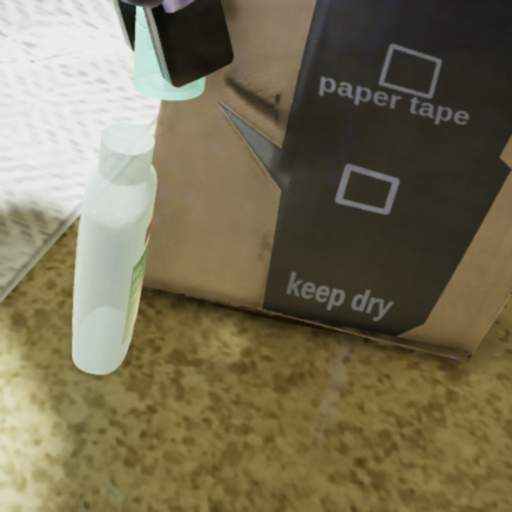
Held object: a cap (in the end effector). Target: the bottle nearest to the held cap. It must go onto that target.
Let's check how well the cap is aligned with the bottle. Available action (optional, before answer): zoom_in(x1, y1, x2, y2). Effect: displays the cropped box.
zoom_in(70, 10, 240, 180)
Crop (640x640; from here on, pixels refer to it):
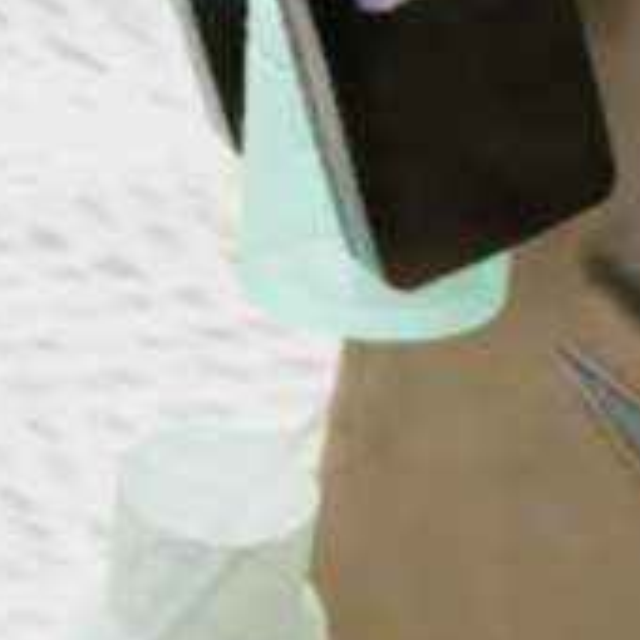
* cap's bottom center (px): [372, 288]
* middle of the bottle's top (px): [218, 483]
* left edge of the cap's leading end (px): [237, 277]
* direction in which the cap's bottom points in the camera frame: [-0.11, 0.84, 0.54]
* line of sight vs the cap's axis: 68 degrees
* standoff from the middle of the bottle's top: 20.7 mm
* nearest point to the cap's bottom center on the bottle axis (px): [243, 282]
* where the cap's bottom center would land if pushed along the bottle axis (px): [342, 486]

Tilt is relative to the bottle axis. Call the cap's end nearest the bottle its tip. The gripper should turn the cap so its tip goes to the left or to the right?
So the tip goes to the left.

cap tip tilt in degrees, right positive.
5

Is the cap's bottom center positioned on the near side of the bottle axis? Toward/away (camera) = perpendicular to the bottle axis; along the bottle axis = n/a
no

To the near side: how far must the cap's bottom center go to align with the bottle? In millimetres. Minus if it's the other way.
2.3

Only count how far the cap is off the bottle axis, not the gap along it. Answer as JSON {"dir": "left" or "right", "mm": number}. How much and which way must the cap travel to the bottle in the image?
{"dir": "left", "mm": 10.7}

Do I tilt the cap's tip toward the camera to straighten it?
No.

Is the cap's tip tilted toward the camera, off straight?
Yes.
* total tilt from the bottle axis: 12 degrees
